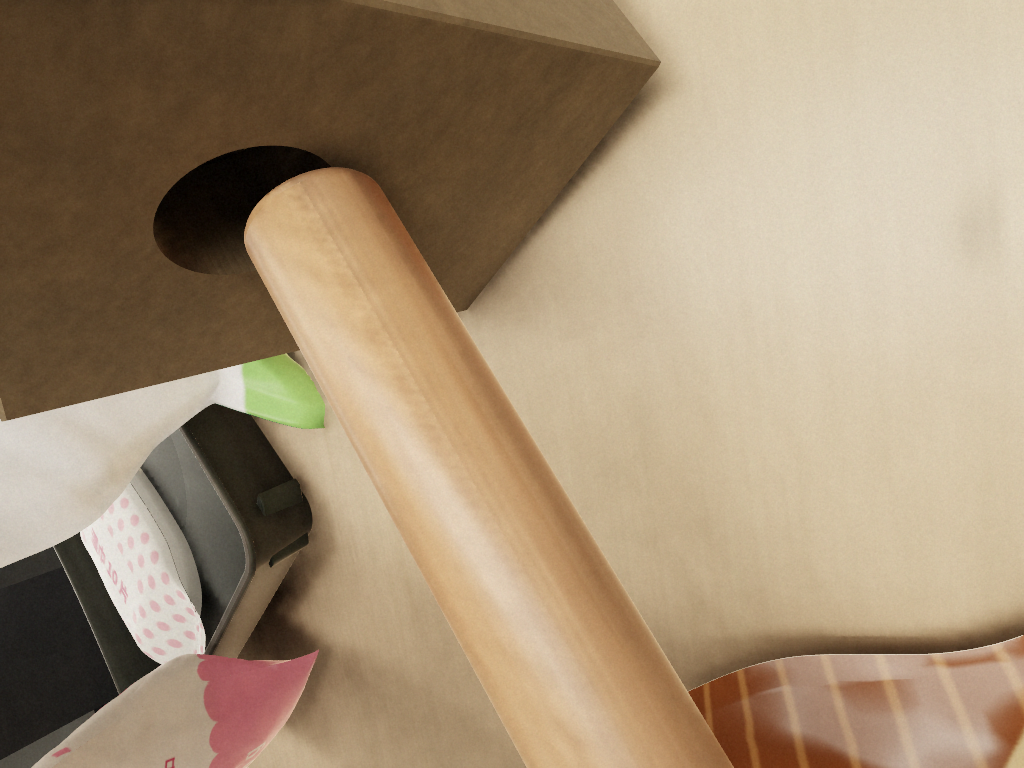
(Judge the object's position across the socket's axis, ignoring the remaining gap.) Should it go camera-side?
Yes.
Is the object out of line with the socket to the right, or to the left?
right
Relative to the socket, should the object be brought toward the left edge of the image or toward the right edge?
It should be brought toward the left edge.
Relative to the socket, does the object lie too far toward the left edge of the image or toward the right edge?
It lies too far toward the right edge.
